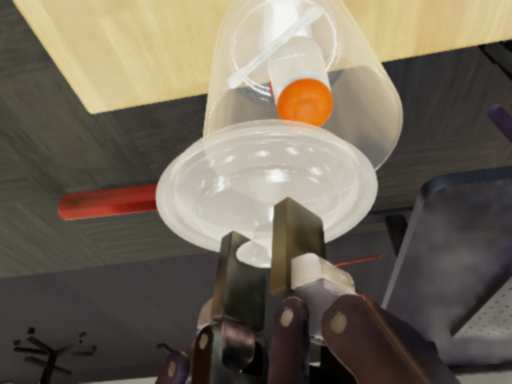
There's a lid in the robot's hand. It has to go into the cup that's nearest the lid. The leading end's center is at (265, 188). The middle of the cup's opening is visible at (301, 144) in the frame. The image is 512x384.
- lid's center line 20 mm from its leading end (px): (268, 226)
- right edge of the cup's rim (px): (398, 130)
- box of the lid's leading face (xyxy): [171, 118, 359, 233]
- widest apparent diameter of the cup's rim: 194 px
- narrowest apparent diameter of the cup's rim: 142 px
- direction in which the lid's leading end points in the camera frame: [-0.05, -0.81, 0.58]
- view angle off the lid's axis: 54 deg
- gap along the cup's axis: 15.8 mm
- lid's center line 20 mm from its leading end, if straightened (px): (268, 224)
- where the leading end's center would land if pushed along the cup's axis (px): (263, 163)
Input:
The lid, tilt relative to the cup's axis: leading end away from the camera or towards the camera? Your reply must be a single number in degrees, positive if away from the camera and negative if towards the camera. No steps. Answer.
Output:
-4
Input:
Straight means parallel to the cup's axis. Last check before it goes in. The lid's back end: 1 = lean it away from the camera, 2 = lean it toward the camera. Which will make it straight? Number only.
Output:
2
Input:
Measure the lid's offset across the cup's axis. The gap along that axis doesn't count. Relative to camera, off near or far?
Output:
Far
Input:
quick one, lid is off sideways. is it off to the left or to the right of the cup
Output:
to the left
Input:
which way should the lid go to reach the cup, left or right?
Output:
right
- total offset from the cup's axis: 20.9 mm
